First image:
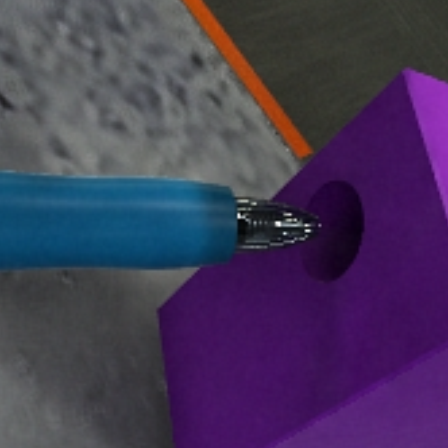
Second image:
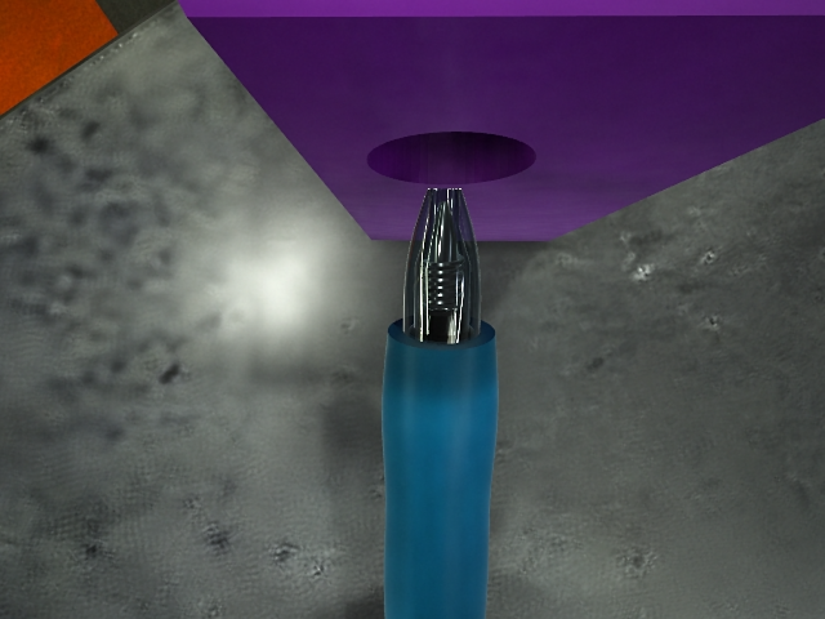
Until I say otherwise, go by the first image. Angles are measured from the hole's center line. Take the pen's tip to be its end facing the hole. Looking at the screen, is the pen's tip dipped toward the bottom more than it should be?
No
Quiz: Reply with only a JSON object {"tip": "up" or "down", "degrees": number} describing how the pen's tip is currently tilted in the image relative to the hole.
{"tip": "up", "degrees": 10}
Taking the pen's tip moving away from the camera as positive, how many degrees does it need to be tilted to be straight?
12°
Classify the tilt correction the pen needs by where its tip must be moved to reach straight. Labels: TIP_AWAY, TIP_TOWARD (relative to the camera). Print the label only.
TIP_AWAY
